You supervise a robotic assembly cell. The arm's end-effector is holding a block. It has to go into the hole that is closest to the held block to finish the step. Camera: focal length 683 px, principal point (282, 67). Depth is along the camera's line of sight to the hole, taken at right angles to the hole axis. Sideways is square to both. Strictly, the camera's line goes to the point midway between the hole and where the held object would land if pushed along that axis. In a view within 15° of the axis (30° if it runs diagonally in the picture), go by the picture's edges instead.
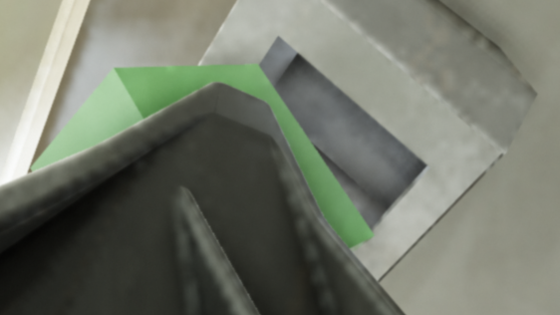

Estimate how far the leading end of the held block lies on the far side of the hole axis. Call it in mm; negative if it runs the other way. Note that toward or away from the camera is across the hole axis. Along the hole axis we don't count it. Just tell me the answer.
4

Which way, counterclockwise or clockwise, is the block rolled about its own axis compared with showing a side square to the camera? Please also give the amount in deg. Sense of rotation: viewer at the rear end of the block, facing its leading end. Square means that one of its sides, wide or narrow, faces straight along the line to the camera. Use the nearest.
counterclockwise, 21 degrees

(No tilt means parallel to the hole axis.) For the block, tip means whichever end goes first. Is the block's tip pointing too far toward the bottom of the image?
Yes

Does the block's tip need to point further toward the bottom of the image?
No

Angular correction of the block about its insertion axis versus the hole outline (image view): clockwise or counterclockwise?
counterclockwise

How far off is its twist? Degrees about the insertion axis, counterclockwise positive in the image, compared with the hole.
-8
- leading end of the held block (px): (268, 185)
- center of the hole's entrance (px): (315, 145)
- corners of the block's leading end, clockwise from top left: (257, 63), (374, 235), (279, 307), (180, 143)
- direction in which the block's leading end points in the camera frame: [0.55, -0.02, 0.83]
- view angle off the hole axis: 33 degrees
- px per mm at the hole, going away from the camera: 4.1
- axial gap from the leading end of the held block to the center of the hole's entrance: 16 mm
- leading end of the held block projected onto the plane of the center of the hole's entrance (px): (305, 155)
